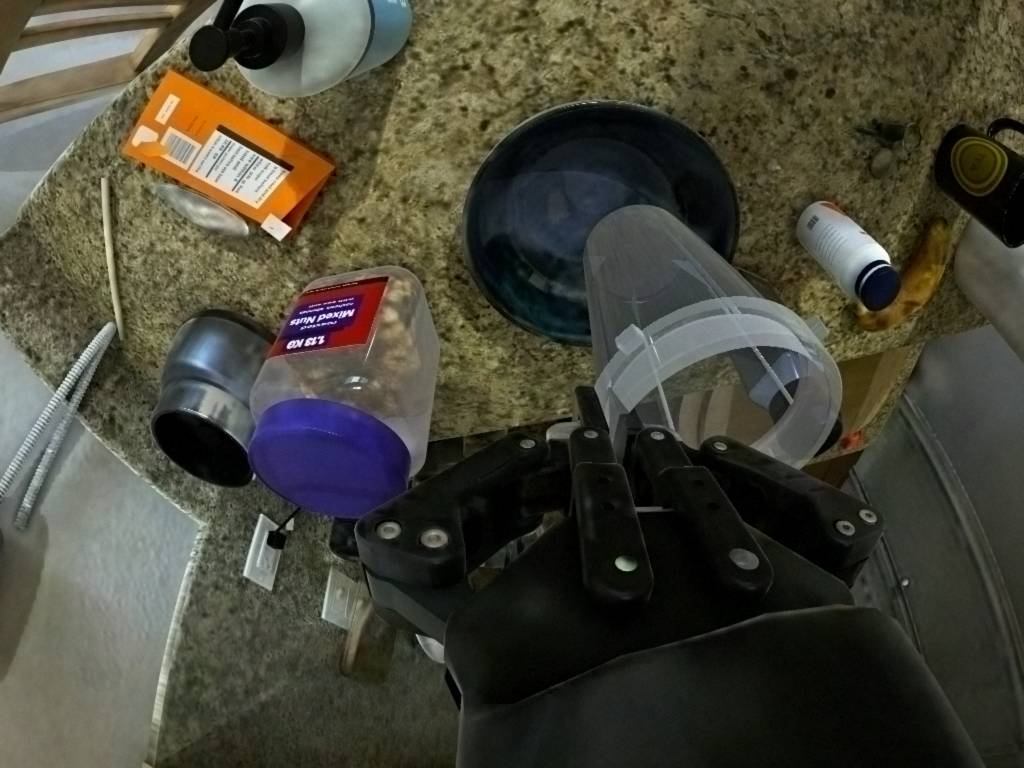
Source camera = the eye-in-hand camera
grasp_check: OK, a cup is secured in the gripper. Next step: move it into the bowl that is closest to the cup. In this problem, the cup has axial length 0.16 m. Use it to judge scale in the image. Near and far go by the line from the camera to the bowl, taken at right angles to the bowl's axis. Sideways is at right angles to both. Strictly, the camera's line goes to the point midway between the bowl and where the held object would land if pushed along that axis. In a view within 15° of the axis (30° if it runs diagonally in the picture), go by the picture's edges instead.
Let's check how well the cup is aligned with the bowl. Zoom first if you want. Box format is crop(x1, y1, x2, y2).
crop(260, 0, 870, 610)
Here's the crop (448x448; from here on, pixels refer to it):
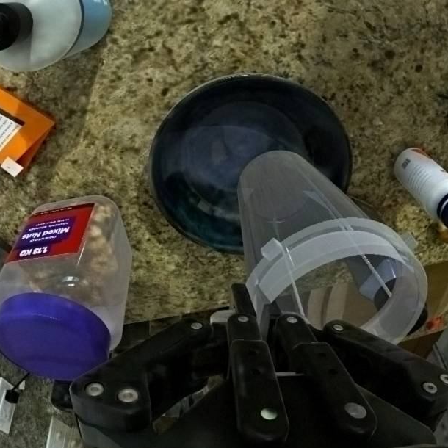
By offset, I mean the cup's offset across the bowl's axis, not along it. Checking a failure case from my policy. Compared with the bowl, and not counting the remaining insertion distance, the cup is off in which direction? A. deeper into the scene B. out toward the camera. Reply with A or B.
A
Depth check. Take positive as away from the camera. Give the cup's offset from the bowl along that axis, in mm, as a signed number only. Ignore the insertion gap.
+15.9
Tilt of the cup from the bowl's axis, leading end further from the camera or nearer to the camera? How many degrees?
5° further
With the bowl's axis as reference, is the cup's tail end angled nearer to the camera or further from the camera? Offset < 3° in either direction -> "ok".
nearer
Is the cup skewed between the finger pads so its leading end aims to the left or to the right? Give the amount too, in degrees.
2° left
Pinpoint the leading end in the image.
(277, 187)
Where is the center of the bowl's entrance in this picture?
(256, 177)
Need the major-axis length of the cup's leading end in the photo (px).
79
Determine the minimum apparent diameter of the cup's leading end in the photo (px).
70
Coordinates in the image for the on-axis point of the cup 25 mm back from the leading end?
(284, 200)
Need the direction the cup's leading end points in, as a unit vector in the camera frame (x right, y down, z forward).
[0.00, -0.66, 0.75]
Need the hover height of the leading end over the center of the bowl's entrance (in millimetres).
3.8
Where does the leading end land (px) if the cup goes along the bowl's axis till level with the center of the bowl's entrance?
(276, 185)
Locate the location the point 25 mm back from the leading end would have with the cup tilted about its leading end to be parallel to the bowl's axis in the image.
(284, 202)
